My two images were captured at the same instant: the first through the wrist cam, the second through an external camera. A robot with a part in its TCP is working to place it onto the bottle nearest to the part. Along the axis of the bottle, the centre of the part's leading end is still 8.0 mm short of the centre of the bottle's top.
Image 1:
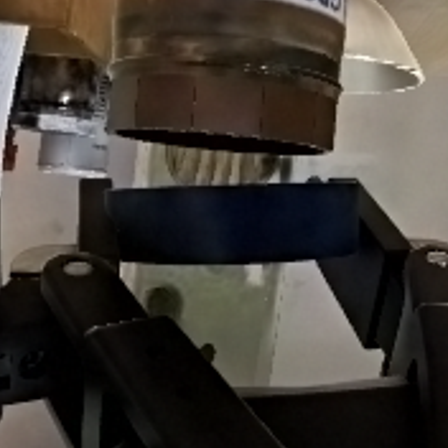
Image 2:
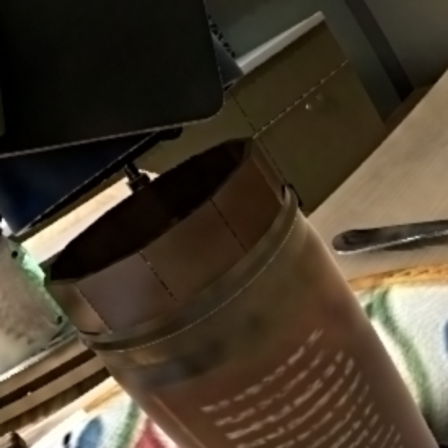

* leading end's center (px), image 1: (231,187)
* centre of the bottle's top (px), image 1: (218,144)
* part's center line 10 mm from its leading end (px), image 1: (232,238)
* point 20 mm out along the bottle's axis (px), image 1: (207,246)
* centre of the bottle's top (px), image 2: (144,205)
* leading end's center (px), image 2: (131,157)
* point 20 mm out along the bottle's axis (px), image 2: (81,110)
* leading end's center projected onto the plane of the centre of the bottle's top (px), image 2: (155,193)
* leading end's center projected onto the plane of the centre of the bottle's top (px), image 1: (235,147)

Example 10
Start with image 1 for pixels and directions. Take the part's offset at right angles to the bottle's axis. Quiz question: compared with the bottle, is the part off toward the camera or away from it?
Away from it

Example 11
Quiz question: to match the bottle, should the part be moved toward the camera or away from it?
Toward it

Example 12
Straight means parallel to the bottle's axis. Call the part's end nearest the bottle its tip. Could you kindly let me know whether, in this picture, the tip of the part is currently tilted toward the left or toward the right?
The tip is tilted toward the left.

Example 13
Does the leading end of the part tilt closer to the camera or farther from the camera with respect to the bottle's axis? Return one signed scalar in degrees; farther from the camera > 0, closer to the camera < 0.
1

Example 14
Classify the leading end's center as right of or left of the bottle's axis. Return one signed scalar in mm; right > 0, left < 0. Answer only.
3.5
